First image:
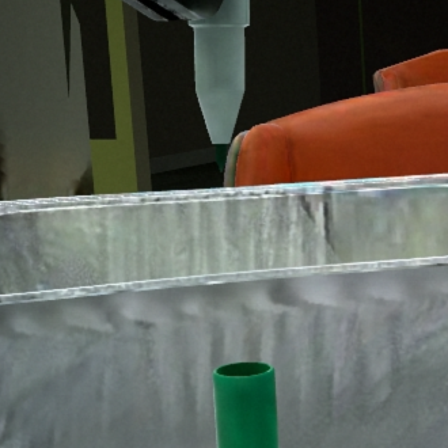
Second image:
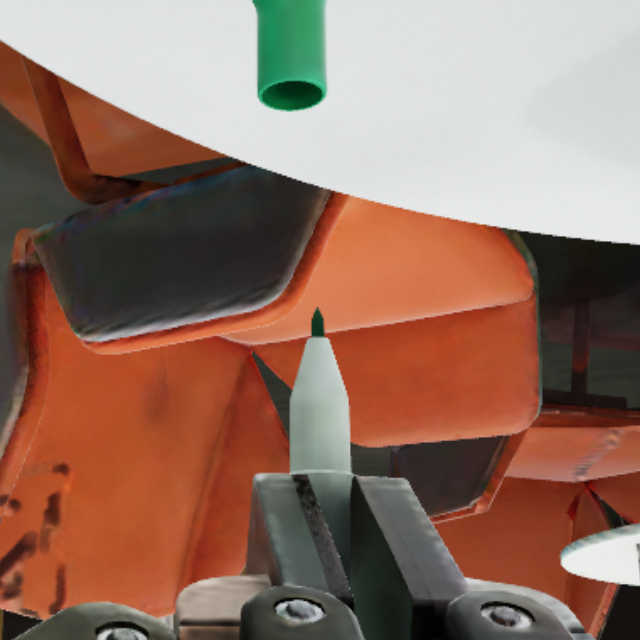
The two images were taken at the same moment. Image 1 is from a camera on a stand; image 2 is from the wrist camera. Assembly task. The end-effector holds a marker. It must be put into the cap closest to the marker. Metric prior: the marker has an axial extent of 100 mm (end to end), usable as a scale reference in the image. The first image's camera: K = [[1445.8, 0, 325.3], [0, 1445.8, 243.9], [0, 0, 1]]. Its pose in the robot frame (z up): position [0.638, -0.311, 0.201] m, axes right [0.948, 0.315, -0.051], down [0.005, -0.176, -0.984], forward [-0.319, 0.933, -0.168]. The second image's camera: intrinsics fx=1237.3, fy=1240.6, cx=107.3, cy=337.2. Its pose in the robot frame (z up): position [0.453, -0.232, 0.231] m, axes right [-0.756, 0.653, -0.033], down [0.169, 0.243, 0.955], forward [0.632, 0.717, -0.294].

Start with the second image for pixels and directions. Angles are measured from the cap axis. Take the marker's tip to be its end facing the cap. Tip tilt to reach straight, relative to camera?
3° away from the camera.
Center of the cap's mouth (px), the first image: (243, 369)
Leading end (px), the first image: (221, 172)
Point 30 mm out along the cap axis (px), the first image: (232, 197)
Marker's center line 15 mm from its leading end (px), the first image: (220, 84)
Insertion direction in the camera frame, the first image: [0.05, 0.98, 0.17]
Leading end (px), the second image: (317, 305)
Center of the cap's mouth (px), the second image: (292, 95)
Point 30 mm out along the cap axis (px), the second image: (294, 279)
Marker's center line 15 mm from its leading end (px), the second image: (319, 407)
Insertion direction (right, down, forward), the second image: [0.03, -0.96, 0.29]
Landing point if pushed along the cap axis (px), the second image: (313, 95)
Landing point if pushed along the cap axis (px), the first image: (233, 366)
